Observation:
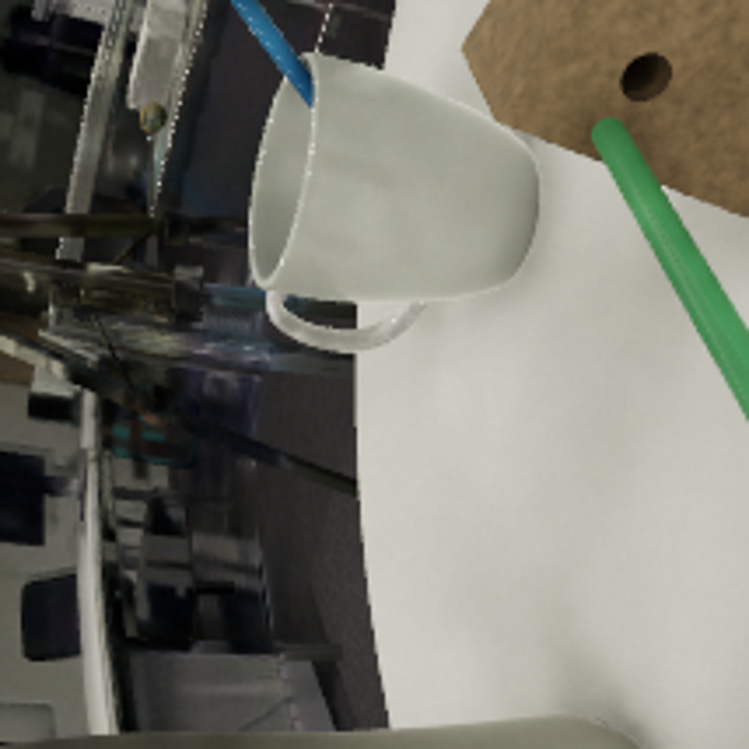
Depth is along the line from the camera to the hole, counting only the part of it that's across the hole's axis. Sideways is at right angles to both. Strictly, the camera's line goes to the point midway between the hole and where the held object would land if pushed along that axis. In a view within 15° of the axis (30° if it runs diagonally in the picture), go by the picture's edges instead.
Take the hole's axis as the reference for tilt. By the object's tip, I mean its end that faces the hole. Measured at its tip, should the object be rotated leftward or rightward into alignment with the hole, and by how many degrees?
Leftward, 2°

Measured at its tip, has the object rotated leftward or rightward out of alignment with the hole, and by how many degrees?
Rightward, 2°

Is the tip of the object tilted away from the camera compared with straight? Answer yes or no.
yes

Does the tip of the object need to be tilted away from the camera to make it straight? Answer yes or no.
no

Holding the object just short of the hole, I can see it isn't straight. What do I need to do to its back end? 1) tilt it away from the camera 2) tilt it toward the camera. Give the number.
1

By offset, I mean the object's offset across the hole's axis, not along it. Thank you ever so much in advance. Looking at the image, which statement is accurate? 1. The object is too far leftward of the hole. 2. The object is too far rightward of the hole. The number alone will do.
1

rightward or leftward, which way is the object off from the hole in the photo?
leftward

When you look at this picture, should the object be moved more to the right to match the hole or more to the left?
right

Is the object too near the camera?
No

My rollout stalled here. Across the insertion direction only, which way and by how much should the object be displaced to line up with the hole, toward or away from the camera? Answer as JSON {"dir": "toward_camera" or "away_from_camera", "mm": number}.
{"dir": "toward_camera", "mm": 4.9}

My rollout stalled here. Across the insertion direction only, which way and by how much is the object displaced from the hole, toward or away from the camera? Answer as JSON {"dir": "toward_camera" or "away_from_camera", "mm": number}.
{"dir": "away_from_camera", "mm": 4.9}
